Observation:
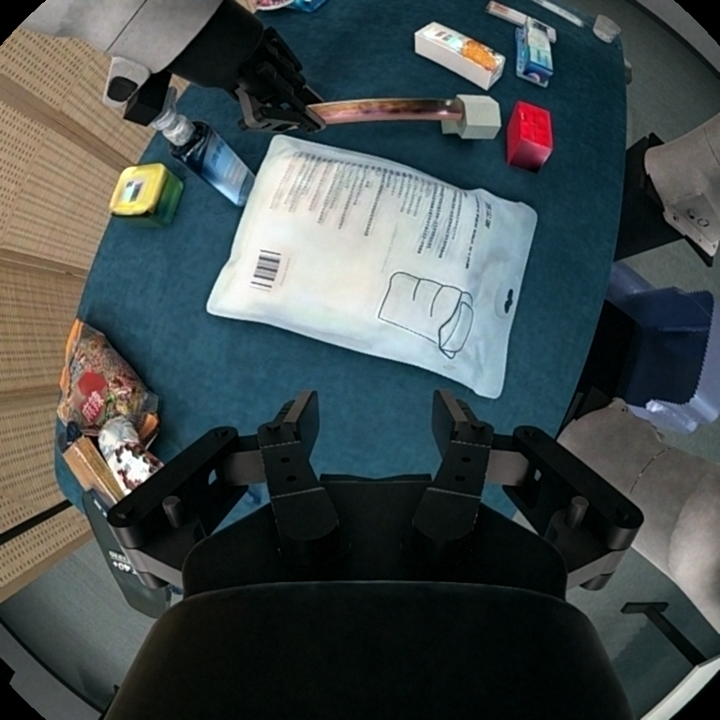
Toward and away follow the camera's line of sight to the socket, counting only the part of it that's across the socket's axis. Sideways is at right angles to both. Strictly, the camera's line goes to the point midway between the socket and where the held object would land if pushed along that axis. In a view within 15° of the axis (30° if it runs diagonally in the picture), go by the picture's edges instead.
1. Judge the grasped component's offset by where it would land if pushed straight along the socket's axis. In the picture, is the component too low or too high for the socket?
It's too high in the picture.
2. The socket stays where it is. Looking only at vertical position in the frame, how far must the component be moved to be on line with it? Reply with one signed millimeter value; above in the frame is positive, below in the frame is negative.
-6.9 mm
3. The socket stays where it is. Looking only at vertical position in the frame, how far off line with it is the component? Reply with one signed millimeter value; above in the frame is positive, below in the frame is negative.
+6.9 mm
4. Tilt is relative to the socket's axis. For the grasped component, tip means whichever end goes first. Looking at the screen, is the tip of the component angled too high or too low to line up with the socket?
Too low
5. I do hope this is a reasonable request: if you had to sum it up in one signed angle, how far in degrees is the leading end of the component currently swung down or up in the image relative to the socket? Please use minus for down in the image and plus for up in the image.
-3°
